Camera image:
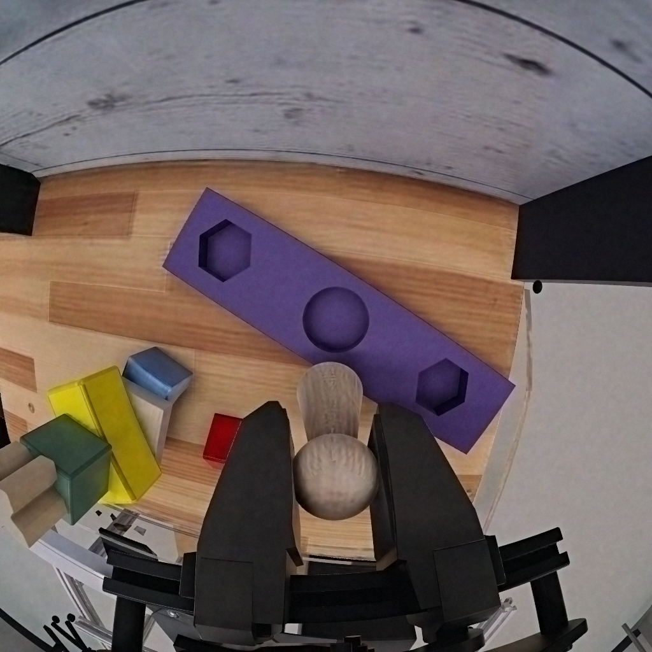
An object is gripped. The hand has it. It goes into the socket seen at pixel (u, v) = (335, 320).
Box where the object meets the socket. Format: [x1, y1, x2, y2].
[210, 210, 550, 550]
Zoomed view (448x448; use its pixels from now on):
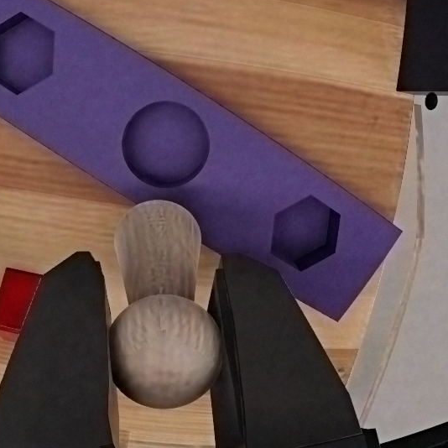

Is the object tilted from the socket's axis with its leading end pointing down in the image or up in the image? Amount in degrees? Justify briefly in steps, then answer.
Leading end at (157, 240)
50 mm back along its center line: (164, 351)
If it were straight, that would be at (151, 335)
The difference has a component of 15.9 px down in the image
At about 4.85 px/mm, that's 15.9 / 4.85 = 3.3 mm
Its rear end leans asin(3.3 / 50) = 4° that way, so its leading end points up in the image
So: 4° up

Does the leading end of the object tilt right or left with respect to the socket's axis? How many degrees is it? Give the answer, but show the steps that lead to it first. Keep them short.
Leading end at (157, 240)
50 mm back along its center line: (164, 351)
If it were straight, that would be at (151, 335)
The difference has a component of 12.7 px right
At about 5.95 px/mm, that's 12.7 / 5.95 = 2.1 mm
Its rear end leans asin(2.1 / 50) = 2° that way, so its leading end points left
So: 2° left

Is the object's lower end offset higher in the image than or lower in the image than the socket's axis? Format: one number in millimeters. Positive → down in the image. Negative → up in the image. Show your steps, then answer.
Leading end at (157, 240), socket at (165, 145)
Gap along the axis ≈ 25.8 mm
Pushed straight in, it lands at (159, 215)
Its miss has a component of 70.3 px down in the image
Scale that way ≈ 3.0 px/mm
Offset = 70.3 / 3.0 = 23.4 mm
So: 23.4
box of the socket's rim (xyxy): [121, 100, 209, 188]
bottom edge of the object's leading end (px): (157, 278)
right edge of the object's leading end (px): (200, 239)
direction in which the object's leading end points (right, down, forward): [-0.01, -0.19, 0.98]
